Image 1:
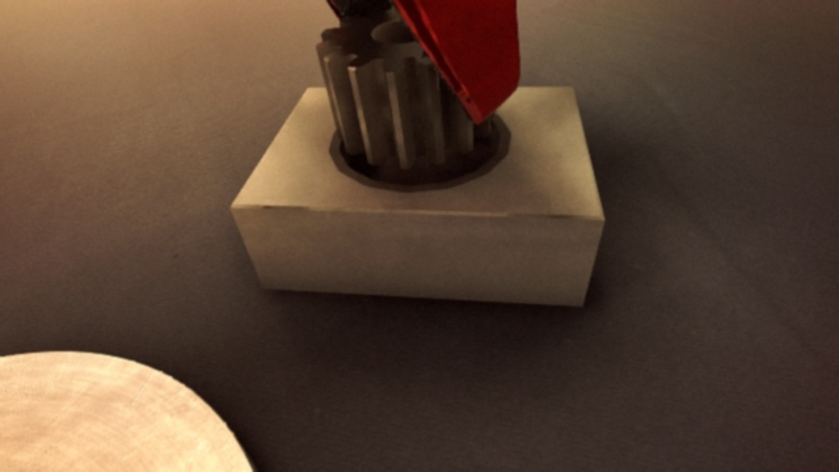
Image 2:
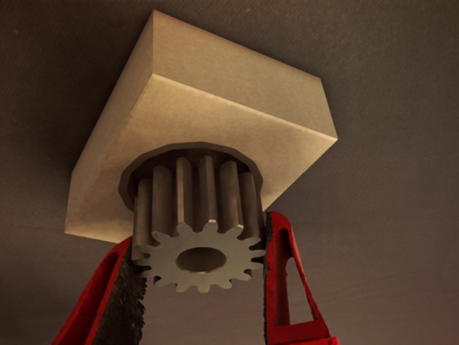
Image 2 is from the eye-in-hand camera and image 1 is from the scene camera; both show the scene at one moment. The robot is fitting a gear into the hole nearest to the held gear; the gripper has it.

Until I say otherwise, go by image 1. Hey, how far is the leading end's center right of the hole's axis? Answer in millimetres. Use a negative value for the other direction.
-1
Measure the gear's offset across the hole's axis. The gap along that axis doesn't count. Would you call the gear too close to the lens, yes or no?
No
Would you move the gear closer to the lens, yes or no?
Yes
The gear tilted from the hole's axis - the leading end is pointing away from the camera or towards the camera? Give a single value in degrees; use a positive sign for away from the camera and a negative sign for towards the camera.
1
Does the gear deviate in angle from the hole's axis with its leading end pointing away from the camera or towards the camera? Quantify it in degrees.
1° away
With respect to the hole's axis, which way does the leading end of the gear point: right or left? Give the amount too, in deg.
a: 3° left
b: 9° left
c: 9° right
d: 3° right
d
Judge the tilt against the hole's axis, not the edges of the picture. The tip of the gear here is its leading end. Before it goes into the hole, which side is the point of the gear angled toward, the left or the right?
It's angled toward the right.
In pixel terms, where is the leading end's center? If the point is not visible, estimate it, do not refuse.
(415, 123)
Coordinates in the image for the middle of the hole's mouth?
(419, 137)
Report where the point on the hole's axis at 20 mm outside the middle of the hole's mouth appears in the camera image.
(414, 66)
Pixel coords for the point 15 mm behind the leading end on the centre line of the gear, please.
(409, 71)
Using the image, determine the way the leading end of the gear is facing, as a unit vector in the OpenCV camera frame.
[0.10, 0.72, 0.69]
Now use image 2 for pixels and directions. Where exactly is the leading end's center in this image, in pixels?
(197, 196)
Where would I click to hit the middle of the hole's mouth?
(191, 189)
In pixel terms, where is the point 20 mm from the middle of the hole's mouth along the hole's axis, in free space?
(194, 239)
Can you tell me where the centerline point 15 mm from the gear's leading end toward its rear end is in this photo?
(199, 233)
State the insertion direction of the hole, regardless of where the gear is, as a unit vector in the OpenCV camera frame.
[-0.09, -0.79, 0.61]
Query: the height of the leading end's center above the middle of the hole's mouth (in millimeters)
3
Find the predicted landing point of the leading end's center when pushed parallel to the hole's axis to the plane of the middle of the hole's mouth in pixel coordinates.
(197, 188)
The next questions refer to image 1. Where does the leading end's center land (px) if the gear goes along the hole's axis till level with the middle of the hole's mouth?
(416, 134)
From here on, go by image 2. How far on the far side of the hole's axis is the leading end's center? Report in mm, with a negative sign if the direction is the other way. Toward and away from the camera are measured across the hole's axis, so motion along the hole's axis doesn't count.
0
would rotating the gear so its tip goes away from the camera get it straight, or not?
no
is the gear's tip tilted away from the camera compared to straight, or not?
yes
